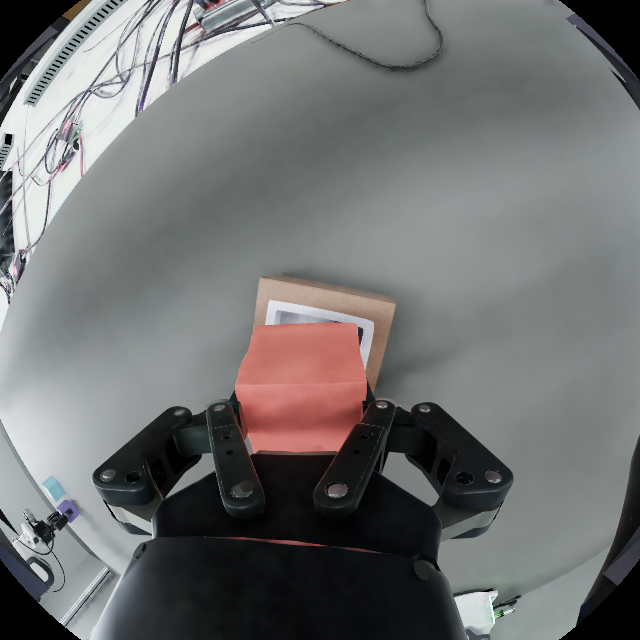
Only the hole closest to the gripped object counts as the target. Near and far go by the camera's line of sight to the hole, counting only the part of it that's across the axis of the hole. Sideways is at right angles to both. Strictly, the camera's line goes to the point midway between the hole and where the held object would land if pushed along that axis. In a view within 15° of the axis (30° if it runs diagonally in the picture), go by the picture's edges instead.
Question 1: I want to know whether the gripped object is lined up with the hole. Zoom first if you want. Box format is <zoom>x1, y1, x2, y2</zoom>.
<zoom>240, 250, 430, 440</zoom>
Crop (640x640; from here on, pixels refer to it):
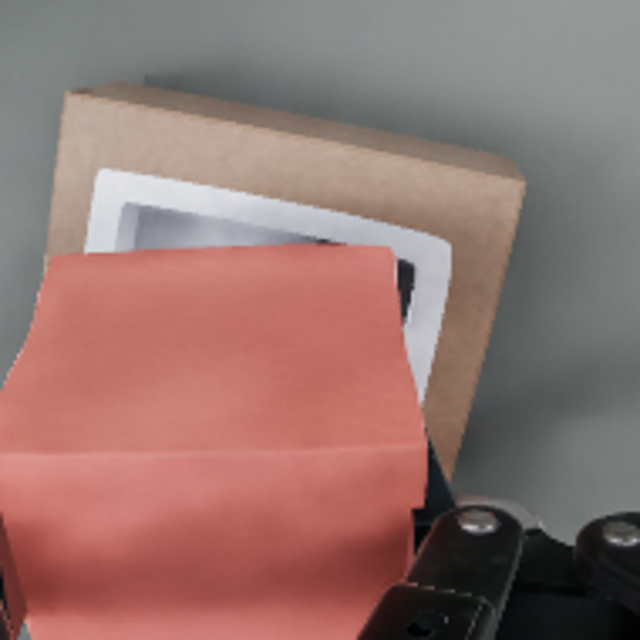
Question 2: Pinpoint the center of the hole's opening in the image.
[245, 363]
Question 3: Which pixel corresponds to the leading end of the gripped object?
[230, 382]
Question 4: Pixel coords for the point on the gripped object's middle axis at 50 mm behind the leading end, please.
[226, 566]
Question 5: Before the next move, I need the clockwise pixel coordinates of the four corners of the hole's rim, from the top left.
[120, 196], [424, 260], [363, 515], [89, 449]
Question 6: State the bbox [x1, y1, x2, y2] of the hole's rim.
[89, 196, 424, 515]
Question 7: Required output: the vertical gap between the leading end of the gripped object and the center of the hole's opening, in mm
20.5 mm
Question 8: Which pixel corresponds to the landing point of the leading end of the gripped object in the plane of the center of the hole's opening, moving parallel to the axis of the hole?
[249, 347]
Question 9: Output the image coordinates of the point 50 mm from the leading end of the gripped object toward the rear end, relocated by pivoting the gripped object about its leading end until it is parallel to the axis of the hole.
[161, 504]
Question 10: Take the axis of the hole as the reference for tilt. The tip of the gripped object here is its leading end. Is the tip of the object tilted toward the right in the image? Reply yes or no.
no
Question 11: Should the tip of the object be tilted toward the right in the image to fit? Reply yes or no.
yes
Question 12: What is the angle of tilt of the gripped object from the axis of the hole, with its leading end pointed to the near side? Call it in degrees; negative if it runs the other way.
7
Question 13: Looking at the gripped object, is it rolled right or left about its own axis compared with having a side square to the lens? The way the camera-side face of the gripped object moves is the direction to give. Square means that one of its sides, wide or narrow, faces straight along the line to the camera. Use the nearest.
Left
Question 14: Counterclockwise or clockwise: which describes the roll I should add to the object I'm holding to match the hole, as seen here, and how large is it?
Clockwise, 10°.
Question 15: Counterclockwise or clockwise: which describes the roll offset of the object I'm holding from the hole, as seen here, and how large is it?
Counterclockwise, 10°.
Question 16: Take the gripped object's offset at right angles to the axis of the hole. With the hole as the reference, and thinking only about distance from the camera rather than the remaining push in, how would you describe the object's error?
Closer to the camera than the target
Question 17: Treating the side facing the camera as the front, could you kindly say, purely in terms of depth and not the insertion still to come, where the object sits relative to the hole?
In front of it
